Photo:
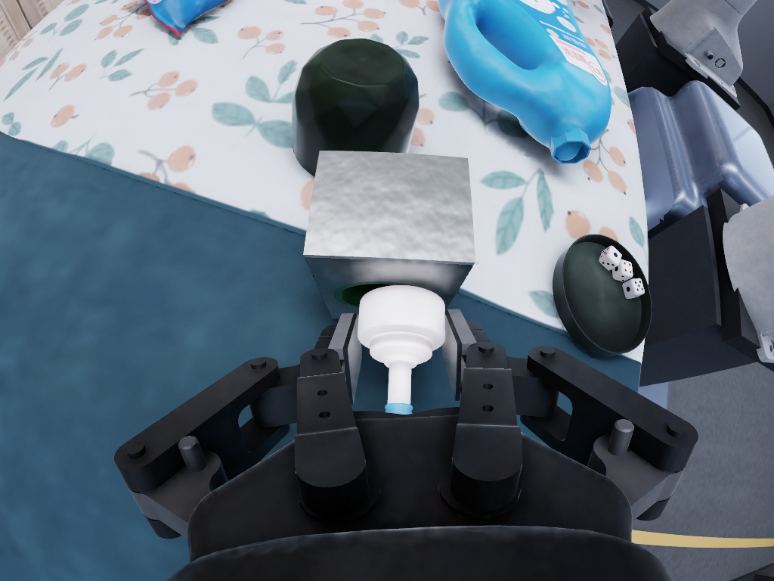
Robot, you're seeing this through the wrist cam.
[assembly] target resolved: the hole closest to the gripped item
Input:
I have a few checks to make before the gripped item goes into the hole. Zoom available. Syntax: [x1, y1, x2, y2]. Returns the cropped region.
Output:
[300, 220, 520, 440]
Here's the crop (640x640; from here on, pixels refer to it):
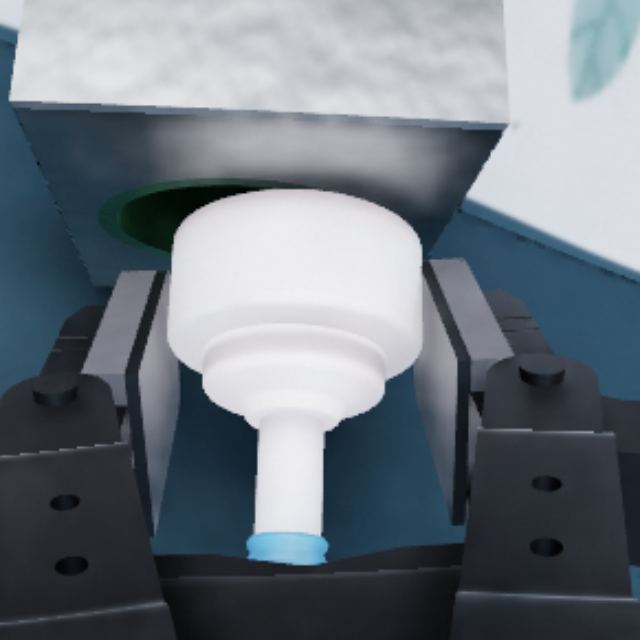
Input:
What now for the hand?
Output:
Swing the gripped item's back end 10.9° away from the camera, pivoting on its leading end. Shift the gripped item 0.0081 m left and 0.0054 m away from the camera. Then push it straight in.
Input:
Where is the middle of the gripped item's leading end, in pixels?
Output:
(297, 250)
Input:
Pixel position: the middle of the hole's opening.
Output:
(241, 228)
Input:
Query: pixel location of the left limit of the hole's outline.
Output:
(116, 223)
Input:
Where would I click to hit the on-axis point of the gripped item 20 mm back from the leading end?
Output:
(293, 382)
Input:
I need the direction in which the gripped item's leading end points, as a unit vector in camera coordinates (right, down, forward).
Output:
[0.04, -0.87, 0.50]
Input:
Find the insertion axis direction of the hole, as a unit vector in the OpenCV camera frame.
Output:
[0.04, -0.95, 0.32]
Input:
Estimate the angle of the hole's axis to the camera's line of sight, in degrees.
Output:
72.5
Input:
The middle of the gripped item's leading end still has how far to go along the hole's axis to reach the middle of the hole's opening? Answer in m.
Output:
0.0047 m
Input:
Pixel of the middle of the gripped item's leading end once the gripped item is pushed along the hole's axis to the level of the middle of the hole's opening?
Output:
(298, 218)
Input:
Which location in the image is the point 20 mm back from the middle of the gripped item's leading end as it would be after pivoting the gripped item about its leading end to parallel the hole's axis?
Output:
(292, 389)
